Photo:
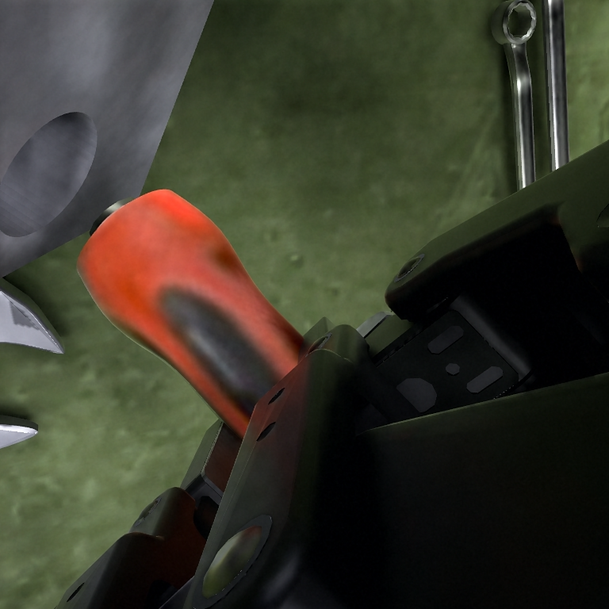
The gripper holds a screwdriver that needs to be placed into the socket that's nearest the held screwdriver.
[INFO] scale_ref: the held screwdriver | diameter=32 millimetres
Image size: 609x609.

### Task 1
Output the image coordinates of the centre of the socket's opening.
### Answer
(49, 176)
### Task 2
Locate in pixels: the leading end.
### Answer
(114, 218)
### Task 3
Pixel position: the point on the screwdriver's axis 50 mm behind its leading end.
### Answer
(261, 378)
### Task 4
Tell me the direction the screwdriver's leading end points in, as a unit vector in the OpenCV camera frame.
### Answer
[-0.68, -0.72, 0.09]
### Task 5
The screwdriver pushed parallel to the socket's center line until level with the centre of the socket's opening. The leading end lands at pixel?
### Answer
(49, 175)
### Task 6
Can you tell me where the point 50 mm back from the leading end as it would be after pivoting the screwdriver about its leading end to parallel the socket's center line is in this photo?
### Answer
(295, 338)
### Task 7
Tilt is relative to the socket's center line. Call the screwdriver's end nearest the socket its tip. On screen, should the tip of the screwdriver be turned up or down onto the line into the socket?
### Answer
down
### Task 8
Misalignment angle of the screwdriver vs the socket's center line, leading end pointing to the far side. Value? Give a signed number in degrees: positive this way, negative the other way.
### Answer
3
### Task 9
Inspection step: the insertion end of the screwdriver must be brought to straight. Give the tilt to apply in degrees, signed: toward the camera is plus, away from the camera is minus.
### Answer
3°
